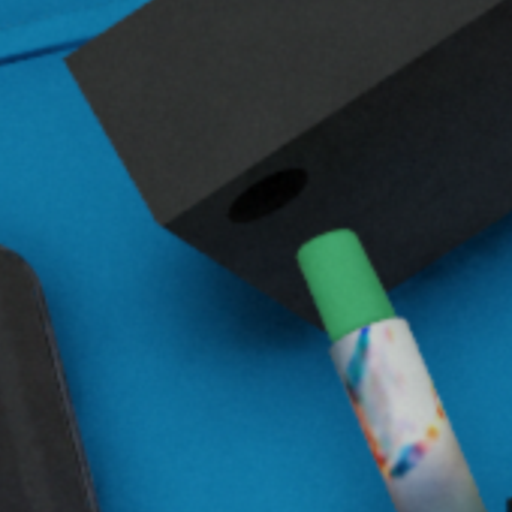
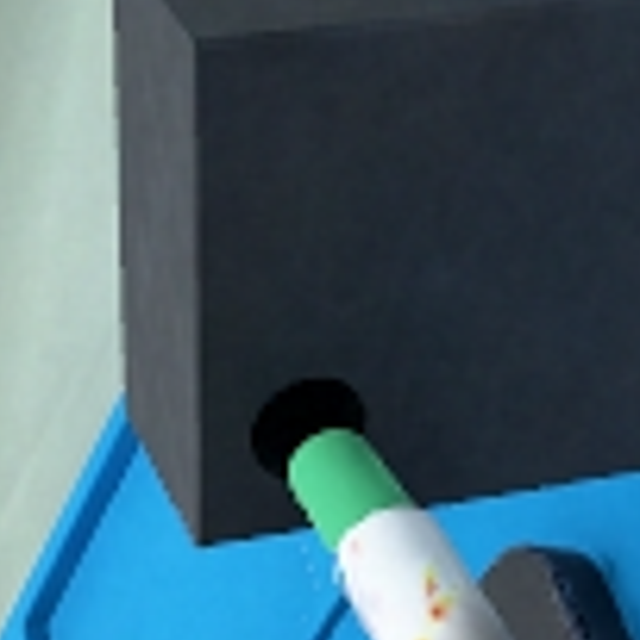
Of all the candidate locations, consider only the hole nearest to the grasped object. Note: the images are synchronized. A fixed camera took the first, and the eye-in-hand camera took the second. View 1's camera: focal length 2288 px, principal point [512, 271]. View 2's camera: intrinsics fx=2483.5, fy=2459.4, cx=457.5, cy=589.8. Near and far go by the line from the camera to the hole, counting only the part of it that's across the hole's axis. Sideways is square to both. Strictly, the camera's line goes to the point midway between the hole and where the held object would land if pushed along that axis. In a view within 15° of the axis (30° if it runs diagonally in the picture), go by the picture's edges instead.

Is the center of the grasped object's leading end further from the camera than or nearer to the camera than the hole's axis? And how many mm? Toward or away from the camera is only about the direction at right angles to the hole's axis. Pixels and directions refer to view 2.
4 mm nearer
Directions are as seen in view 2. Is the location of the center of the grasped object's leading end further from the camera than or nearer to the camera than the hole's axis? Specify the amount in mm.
4 mm nearer
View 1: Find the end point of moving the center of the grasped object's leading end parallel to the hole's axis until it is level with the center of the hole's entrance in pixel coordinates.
[286, 177]
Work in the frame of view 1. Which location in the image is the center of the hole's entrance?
[268, 195]
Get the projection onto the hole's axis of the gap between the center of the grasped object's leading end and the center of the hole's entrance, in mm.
9
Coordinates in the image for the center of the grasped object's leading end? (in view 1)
[324, 240]
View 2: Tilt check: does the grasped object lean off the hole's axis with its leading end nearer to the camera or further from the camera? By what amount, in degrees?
10 degrees nearer
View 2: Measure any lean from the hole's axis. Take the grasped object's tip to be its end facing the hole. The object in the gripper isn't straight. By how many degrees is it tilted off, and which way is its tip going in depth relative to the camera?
10°, tip toward the camera
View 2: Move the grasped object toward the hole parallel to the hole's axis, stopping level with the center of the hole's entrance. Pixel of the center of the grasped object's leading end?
[290, 402]
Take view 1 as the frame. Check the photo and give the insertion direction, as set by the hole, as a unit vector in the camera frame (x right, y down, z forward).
[-0.51, -0.81, 0.30]
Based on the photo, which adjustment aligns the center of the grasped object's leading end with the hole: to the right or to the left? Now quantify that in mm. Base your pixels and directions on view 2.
0 mm
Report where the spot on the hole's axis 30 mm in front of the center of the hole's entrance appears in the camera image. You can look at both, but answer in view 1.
[395, 409]
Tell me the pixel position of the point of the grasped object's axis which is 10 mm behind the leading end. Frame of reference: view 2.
[373, 535]
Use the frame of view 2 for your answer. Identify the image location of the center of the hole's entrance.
[309, 429]
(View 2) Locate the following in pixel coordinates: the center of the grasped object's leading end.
[325, 457]
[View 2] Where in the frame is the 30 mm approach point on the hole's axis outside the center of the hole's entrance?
[432, 628]
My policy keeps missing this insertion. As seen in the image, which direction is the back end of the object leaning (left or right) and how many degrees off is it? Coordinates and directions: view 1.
Left, 8 degrees
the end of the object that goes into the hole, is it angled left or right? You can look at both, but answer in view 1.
right
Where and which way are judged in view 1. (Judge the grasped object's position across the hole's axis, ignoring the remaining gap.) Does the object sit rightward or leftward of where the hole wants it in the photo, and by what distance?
Rightward, 3 mm
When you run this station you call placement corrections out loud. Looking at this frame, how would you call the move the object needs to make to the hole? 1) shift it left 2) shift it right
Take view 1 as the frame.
1
